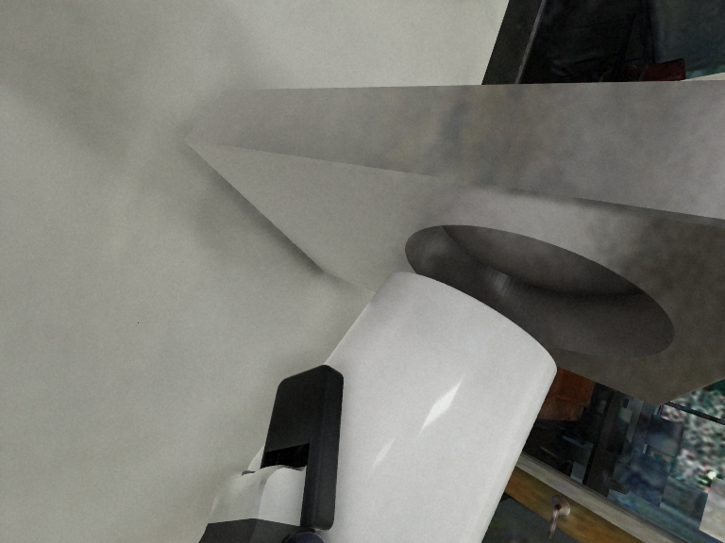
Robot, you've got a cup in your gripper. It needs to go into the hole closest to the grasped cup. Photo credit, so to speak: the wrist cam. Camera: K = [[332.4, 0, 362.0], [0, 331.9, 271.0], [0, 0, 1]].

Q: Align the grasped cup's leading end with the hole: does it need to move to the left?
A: No
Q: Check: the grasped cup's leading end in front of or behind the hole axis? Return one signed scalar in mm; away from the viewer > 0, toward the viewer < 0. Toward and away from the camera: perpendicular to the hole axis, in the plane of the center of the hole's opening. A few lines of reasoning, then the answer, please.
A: Leading end at [463, 322], hole at [513, 297]
Gap along the axis ≈ 6.6 mm
Pushed straight in, it lands at [470, 307]
Its miss has a component of 24.7 px away from the viewer
Scale that way ≈ 0.96 px/mm
Offset = 24.7 / 0.96 = 25.7 mm
Answer: 25.7
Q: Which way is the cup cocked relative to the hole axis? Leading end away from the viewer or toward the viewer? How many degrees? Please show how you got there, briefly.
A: If it were straight, the cup would be seen about 76° from end-on
It's seen about 76° from end-on
Its rear end leans 76 - 76 = 0°
Answer: 0 degrees
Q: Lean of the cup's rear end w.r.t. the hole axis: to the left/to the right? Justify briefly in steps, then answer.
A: Leading end at [463, 322]
50 mm back along its center line: [390, 445]
If it were straight, that would be at [402, 453]
The difference has a component of 14.2 px to the left
At about 3.14 px/mm, that's 14.2 / 3.14 = 4.5 mm
Its rear end leans asin(4.5 / 50) = 5° that way, so its leading end points to the right
Answer: Left
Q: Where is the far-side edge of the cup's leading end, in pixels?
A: [459, 339]
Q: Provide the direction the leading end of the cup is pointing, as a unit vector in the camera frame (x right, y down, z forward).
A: [0.56, -0.80, 0.20]
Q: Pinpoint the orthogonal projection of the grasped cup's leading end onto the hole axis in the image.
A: [504, 317]
